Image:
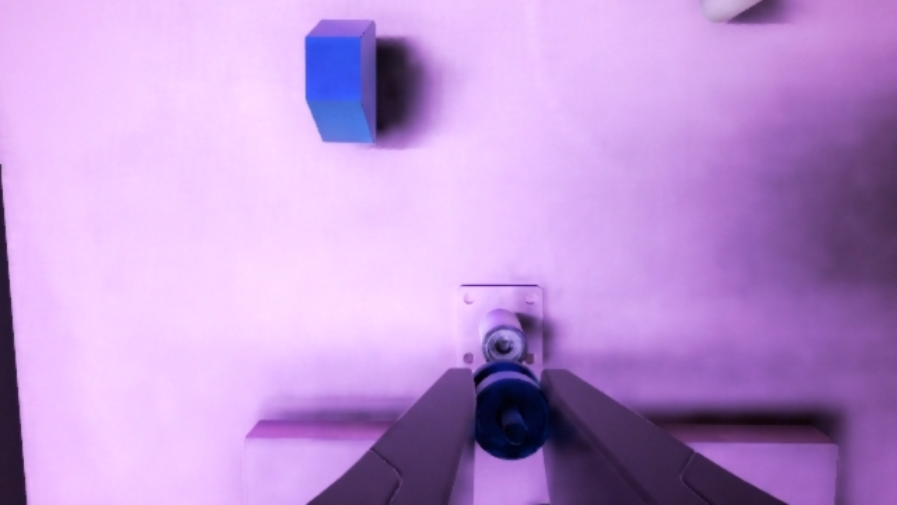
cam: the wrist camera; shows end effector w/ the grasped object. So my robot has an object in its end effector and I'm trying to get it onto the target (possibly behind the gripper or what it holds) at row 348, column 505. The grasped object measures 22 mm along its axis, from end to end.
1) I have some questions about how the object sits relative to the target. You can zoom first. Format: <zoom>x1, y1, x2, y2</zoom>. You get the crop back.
<zoom>390, 295, 600, 505</zoom>
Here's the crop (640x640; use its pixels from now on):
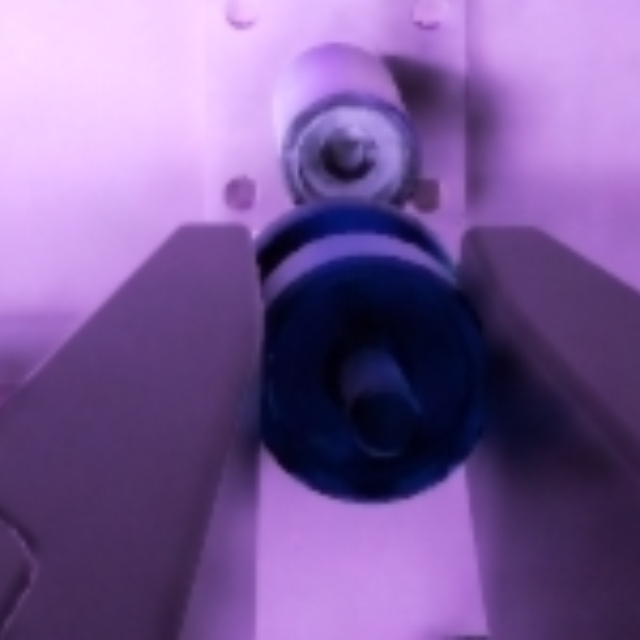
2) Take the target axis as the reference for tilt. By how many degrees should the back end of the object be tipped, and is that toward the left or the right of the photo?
2°, toward the left.
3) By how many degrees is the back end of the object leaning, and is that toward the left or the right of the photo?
2°, toward the right.
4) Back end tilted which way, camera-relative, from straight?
Toward the camera.
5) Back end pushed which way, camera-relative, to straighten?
Away from the camera.
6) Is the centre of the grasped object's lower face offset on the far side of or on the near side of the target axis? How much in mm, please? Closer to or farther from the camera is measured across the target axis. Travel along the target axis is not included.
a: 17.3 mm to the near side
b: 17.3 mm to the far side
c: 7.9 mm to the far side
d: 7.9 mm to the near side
c
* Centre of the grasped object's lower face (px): (345, 312)
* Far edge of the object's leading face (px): (372, 428)
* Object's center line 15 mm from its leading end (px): (371, 382)
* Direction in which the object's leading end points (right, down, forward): [0.00, -0.01, 1.00]
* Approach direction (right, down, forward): [0.02, -0.12, 0.99]
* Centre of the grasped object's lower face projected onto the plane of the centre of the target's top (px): (342, 297)
